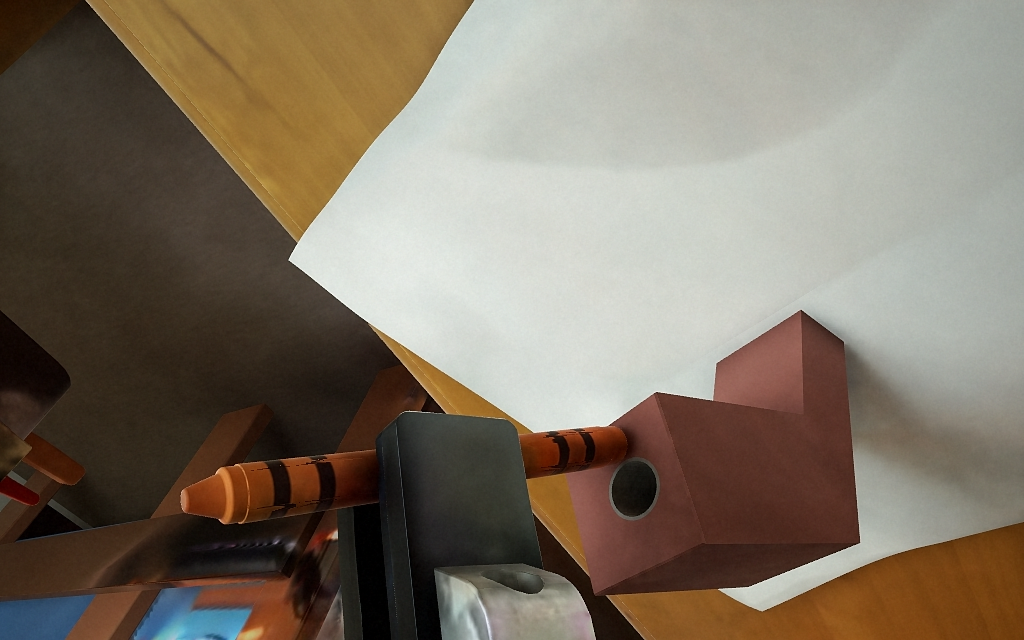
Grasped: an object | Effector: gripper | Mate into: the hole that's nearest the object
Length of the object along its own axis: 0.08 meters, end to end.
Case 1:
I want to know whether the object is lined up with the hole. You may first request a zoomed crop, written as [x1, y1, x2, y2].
[490, 340, 690, 540]
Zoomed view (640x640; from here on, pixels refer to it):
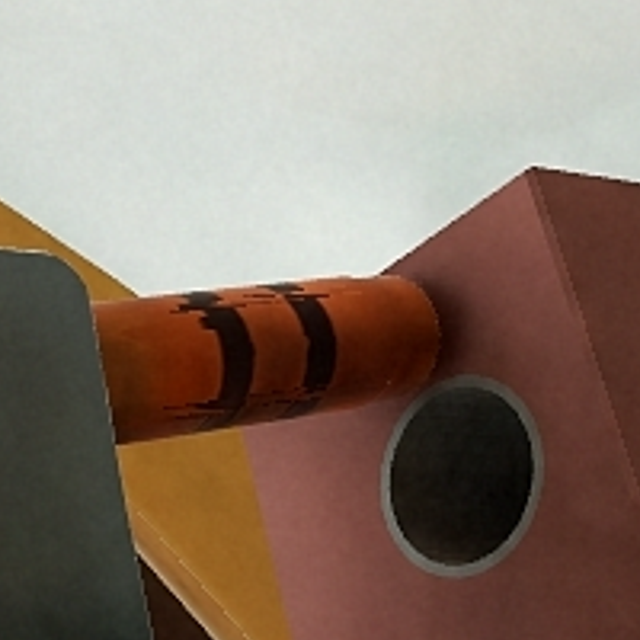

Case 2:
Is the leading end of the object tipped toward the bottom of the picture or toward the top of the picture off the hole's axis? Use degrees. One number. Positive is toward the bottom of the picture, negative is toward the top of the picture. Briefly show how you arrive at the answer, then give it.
Leading end at (392, 336)
20 mm back along its center line: (146, 369)
If it were straight, that would be at (133, 312)
The difference has a component of 56.5 px toward the bottom of the picture
At about 17.72 px/mm, that's 56.5 / 17.72 = 3.2 mm
Its tail end leans asin(3.2 / 20) = 9° that way, so its leading end points toward the top of the picture
So: -9

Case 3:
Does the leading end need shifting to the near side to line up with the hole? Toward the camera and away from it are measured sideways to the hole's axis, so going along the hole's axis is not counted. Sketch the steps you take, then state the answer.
Leading end at (392, 336), hole at (458, 475)
Gap along the axis ≈ 1.1 mm
Pushed straight in, it lands at (405, 337)
Its miss has a component of 59.1 px to the far side
Scale that way ≈ 11.36 px/mm
Offset = 59.1 / 11.36 = 5.2 mm
So: yes

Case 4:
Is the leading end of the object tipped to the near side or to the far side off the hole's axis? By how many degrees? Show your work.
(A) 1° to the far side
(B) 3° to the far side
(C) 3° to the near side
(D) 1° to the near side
If it were straight, the object would be seen about 48° from end-on
It's seen about 45° from end-on
Its tail end leans 48 - 45 = 3° to the near side, so its leading end points to the far side
So: B
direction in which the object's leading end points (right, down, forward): [0.78, 0.01, 0.62]
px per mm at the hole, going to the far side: 11.8
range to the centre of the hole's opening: 14.5 cm
